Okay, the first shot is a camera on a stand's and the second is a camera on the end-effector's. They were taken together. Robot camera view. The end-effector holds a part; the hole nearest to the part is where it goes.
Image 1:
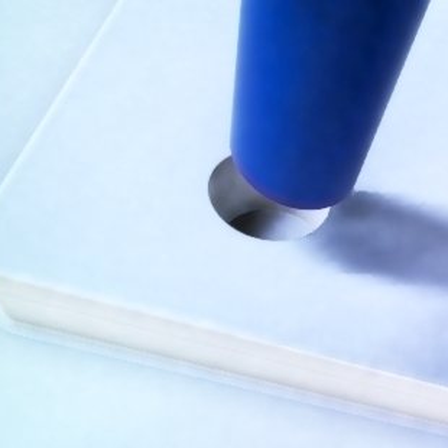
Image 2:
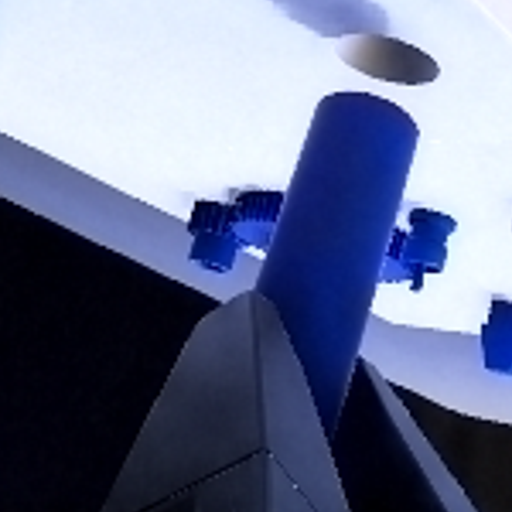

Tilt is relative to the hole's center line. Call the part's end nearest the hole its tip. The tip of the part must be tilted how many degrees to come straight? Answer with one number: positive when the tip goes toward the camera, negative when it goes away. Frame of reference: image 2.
+11°
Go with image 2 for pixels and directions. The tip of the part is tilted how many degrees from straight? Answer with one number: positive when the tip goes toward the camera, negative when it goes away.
-11°
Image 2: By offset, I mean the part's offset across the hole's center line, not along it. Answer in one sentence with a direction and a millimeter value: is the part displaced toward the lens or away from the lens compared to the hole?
It is displaced 5.6 mm toward the lens.
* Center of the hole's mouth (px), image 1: (270,193)
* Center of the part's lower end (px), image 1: (296,156)
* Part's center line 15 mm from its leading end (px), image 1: (316,71)
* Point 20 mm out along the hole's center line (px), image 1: (267,76)
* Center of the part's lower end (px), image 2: (367,120)
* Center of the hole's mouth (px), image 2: (386,60)
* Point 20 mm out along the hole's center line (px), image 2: (355,179)
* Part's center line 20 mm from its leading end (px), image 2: (330,240)
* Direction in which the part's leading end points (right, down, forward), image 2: [0.29, -0.89, 0.36]
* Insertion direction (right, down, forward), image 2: [0.27, -0.95, 0.18]
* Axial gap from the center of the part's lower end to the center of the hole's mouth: 12.6 mm
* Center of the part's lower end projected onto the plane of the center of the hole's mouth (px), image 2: (387,45)
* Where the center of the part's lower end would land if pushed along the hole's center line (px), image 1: (295,220)
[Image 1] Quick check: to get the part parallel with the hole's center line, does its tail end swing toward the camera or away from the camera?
Away
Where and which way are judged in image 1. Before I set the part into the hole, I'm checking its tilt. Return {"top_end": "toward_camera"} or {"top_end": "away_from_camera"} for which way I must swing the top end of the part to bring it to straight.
{"top_end": "away_from_camera"}
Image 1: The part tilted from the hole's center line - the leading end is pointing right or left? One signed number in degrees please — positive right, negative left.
-7
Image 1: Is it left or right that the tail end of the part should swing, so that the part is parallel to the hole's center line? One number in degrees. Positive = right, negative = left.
-7
